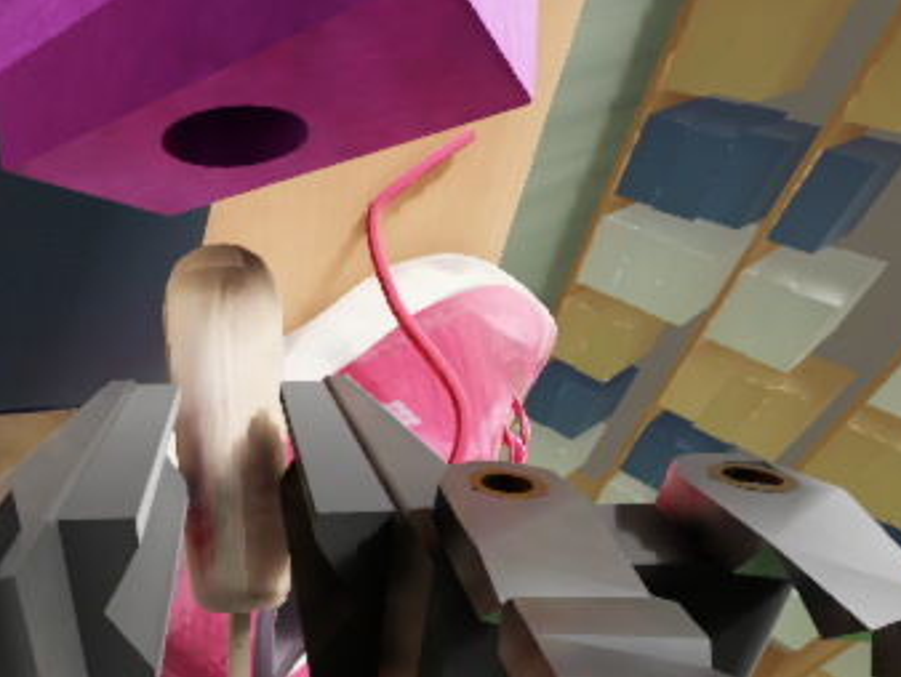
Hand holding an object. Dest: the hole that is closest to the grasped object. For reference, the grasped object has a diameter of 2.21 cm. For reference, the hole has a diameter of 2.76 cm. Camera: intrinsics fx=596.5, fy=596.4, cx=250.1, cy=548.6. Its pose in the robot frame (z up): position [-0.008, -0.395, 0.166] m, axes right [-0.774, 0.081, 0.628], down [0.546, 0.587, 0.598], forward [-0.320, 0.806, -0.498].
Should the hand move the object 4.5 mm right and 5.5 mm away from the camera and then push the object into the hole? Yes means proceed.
No. Swing the object's back end 7° away from the camera, pivoting on its leading end. Then make that move, and push it straight in.
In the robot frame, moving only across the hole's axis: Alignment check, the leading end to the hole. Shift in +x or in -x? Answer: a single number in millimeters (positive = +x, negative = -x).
-6.1
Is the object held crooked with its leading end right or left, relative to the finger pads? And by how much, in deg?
left, 2°
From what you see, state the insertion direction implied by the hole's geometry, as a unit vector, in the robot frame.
[-0.39, -0.78, -0.49]
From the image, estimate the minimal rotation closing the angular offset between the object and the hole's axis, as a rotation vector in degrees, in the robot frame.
[-5, 0, 4]
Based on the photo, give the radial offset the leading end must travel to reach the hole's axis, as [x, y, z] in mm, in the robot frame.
[-6.1, 3.7, -0.9]
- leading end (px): [218, 250]
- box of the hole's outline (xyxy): [161, 105, 308, 167]
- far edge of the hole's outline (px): [235, 167]
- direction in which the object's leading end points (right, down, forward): [-0.06, -0.99, -0.13]
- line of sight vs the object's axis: 71°
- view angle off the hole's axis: 70°
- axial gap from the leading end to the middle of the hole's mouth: 20.0 mm
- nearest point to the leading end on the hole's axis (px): [242, 255]
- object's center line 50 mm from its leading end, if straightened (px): [238, 512]
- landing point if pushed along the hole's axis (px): [209, 129]
